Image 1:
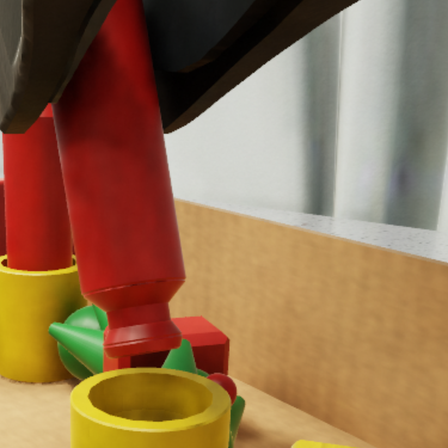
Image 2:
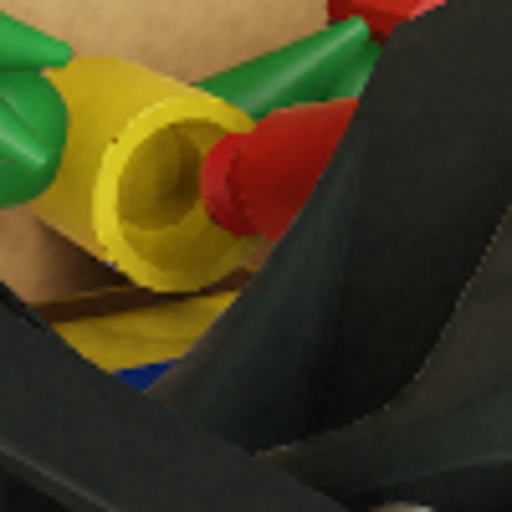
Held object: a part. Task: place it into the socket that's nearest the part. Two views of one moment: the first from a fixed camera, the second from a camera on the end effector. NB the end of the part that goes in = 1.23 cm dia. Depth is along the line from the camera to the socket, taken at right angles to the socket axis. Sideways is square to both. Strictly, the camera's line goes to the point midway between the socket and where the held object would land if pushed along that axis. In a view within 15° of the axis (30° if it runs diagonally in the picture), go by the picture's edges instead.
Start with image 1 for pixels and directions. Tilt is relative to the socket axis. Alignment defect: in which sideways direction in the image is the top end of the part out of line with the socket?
Left

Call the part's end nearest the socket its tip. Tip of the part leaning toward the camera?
Yes

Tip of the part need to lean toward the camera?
No

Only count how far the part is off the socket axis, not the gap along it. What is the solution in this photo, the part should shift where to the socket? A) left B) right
B

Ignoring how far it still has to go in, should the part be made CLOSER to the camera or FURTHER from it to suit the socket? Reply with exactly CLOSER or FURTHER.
CLOSER

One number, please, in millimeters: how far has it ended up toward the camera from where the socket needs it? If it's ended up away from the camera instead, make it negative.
-3.8 mm
